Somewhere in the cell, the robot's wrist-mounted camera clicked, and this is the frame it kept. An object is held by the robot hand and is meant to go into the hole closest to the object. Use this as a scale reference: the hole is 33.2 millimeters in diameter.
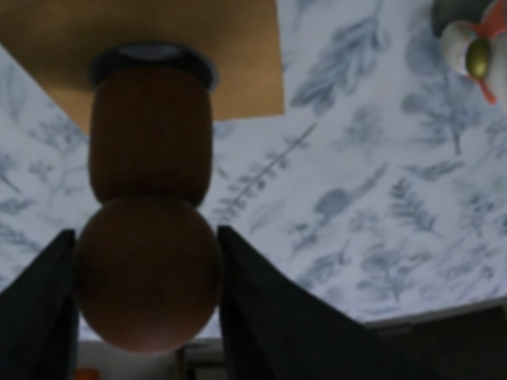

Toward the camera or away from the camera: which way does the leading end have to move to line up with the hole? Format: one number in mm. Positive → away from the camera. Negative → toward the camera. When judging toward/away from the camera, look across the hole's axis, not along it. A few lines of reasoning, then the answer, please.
Leading end at (152, 94), hole at (152, 80)
Gap along the axis ≈ 5.7 mm
Pushed straight in, it lands at (153, 76)
Its miss has a component of 3.5 px toward the camera
Scale that way ≈ 1.93 px/mm
Offset = 3.5 / 1.93 = 1.8 mm
=> 1.8
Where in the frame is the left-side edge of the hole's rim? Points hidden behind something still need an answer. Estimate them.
(93, 78)
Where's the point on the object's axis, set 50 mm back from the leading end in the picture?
(147, 283)
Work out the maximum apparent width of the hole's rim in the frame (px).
119 px
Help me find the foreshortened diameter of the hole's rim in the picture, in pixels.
64 px
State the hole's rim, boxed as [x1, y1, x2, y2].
[93, 44, 212, 108]
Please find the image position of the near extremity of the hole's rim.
(154, 44)
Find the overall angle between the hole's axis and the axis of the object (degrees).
0°
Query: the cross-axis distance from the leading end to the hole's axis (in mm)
1.8 mm
